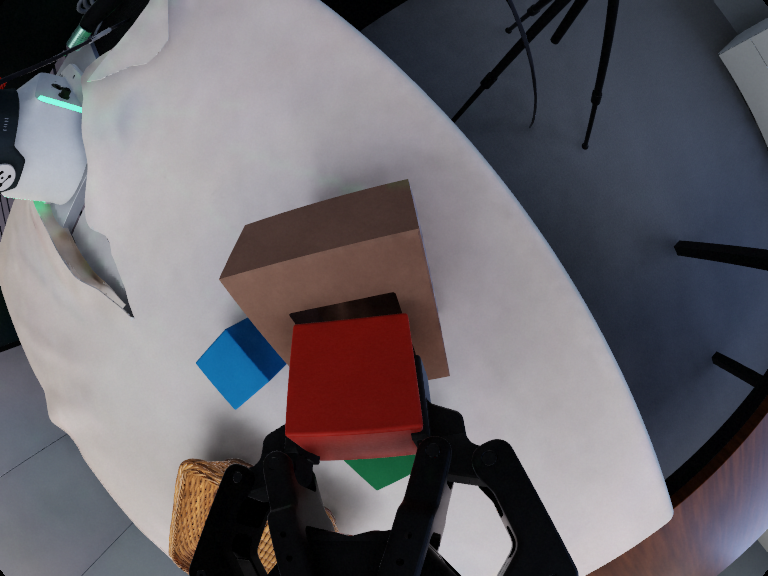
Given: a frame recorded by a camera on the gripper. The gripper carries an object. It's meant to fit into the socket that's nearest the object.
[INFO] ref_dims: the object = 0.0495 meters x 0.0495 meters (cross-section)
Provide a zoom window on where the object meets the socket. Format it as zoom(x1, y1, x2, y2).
zoom(280, 250, 510, 480)
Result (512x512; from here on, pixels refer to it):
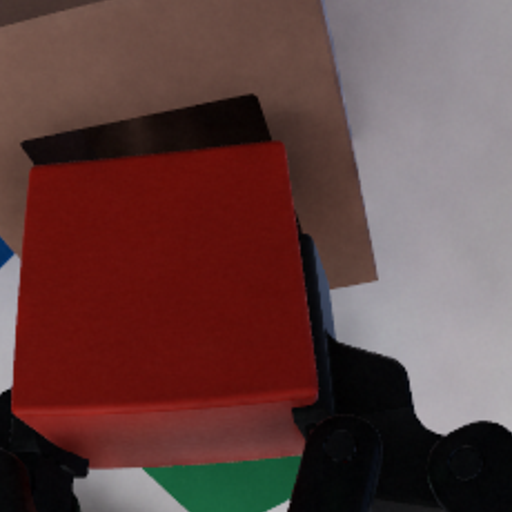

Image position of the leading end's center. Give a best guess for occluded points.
[172, 215]

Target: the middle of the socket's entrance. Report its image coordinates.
[170, 193]

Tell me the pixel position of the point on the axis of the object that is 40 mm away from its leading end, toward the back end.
[180, 394]

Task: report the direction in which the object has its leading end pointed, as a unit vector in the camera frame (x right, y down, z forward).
[-0.07, -0.76, 0.65]

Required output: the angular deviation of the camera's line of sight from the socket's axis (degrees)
53 degrees

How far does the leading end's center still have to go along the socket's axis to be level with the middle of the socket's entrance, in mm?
6 mm

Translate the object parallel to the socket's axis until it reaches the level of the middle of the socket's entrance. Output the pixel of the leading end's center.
[173, 193]

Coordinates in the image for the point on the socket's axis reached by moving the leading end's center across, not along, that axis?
[170, 215]

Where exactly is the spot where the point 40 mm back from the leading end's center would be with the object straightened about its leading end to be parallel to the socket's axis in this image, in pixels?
[171, 388]

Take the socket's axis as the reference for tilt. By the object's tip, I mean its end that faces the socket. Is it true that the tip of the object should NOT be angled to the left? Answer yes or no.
yes

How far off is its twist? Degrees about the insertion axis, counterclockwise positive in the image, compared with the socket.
-9

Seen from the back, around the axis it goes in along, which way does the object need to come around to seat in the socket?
Counterclockwise

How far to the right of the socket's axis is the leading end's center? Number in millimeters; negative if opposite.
1

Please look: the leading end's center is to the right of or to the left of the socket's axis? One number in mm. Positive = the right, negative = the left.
1

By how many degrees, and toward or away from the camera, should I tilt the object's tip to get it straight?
5 degrees, away from the camera.

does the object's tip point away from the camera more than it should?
no

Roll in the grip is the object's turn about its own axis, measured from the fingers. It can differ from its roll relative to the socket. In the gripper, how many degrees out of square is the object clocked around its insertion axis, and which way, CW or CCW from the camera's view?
11° CW
